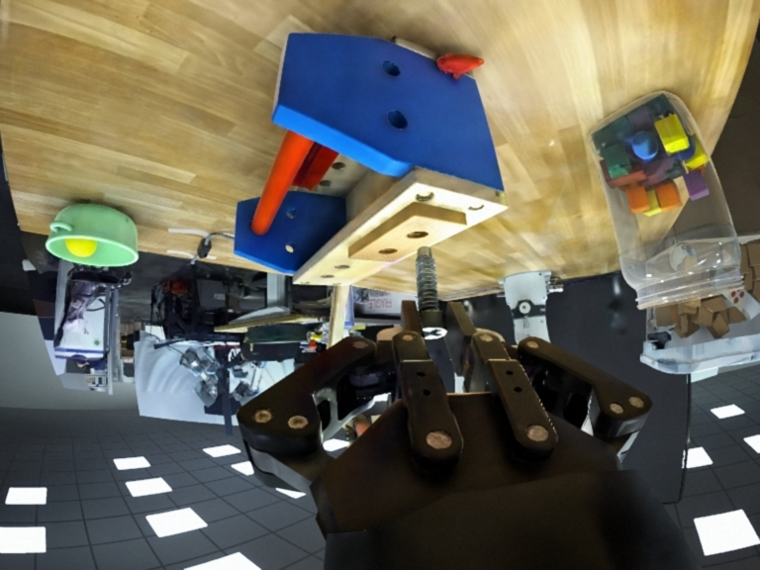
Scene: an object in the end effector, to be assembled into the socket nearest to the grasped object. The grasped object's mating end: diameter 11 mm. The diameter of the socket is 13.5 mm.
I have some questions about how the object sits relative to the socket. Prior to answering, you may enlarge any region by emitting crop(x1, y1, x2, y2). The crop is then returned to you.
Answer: crop(360, 180, 490, 310)
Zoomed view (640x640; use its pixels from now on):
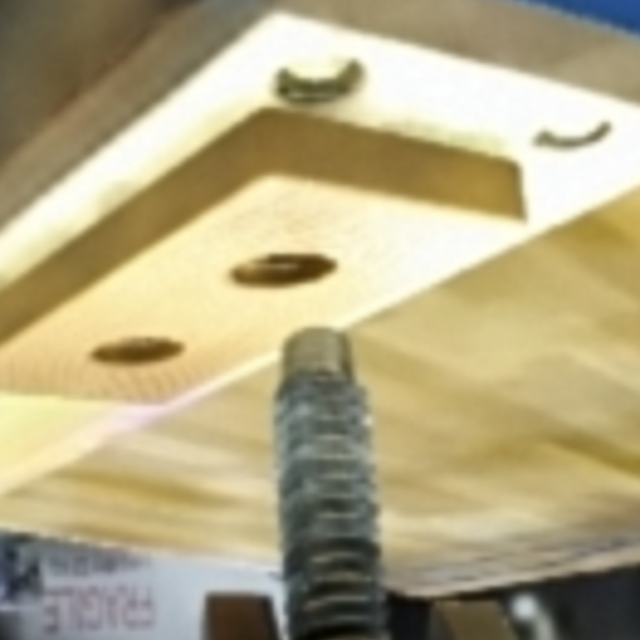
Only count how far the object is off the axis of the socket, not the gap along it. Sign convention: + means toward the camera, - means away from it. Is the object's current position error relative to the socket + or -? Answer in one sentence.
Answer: The error is +.
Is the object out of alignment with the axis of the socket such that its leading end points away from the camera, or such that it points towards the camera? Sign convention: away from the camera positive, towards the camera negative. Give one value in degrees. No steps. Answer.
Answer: +16
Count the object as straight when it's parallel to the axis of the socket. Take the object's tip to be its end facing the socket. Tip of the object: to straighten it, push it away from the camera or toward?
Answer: Toward
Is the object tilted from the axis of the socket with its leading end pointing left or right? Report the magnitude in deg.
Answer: Right, 1°
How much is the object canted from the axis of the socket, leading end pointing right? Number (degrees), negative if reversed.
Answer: +1
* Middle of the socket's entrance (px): (284,271)
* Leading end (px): (315,342)
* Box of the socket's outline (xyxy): [230, 253, 338, 289]
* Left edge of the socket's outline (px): (230,277)
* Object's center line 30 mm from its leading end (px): (333,575)
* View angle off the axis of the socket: 71°
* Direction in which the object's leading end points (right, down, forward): [0.00, -0.90, 0.44]
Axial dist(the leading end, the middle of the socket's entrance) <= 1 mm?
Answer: No
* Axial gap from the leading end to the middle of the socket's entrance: 12.5 mm
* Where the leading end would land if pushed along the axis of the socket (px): (305,243)
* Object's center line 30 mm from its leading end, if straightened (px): (339,595)
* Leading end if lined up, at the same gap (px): (293,367)
